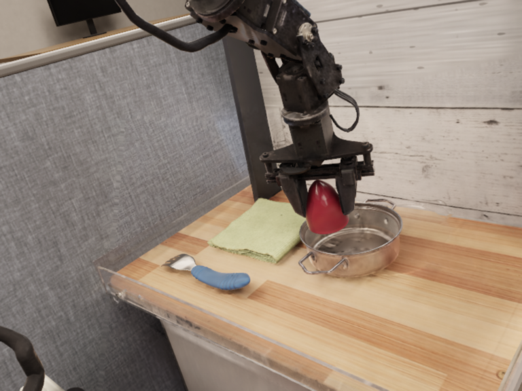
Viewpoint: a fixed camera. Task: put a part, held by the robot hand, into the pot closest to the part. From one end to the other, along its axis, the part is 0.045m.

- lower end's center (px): [328, 222]
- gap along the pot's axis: 2.4 mm
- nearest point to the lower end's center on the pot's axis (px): [348, 224]
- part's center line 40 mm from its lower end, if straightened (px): [322, 185]
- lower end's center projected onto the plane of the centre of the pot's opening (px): [328, 224]
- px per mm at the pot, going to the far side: 0.5
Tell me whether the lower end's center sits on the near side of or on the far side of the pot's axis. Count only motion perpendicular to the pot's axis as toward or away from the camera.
far side
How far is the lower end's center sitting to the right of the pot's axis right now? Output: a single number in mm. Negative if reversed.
-19.1
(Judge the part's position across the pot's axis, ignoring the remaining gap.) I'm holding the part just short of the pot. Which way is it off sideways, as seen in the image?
Left.
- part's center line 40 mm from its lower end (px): [321, 187]
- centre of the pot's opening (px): [349, 226]
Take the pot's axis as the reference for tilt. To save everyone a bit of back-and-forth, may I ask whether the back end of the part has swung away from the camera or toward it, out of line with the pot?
Toward
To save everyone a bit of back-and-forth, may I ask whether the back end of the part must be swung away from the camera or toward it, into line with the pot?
Away
